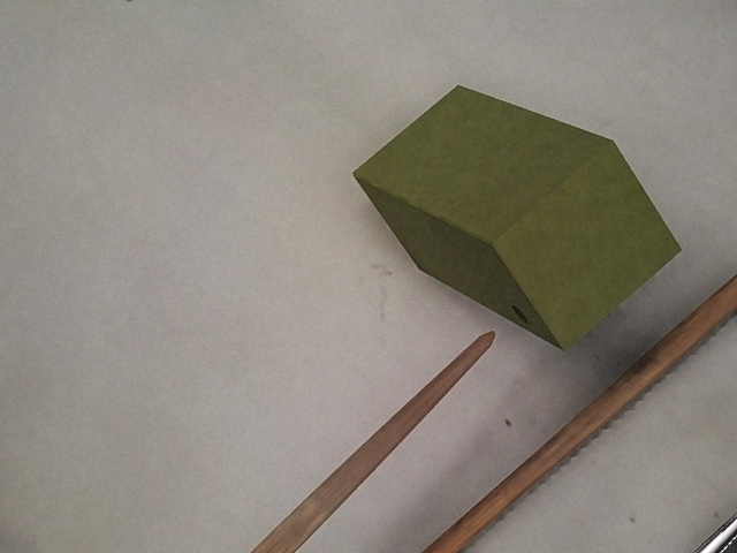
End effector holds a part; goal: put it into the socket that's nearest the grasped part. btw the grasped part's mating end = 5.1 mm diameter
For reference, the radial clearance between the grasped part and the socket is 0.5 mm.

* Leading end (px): (493, 332)
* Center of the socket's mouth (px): (520, 314)
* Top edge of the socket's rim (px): (512, 305)
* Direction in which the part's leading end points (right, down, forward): [0.68, -0.64, 0.36]
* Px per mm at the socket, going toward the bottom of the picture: 4.1
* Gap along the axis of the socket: 8.4 mm
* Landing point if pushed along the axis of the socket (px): (519, 310)
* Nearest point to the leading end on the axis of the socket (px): (495, 336)
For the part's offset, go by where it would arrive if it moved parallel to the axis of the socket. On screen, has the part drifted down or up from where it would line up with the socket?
Up
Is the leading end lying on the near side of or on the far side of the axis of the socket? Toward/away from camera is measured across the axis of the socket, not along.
Near side
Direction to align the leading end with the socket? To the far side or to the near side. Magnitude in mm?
Far side, 2.2 mm
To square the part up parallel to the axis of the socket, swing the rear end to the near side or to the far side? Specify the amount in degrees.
Far side, 12°
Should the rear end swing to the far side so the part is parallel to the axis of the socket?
Yes
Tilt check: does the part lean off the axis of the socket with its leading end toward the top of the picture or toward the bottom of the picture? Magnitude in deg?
Up, 4°
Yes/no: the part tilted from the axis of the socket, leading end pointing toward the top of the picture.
Yes
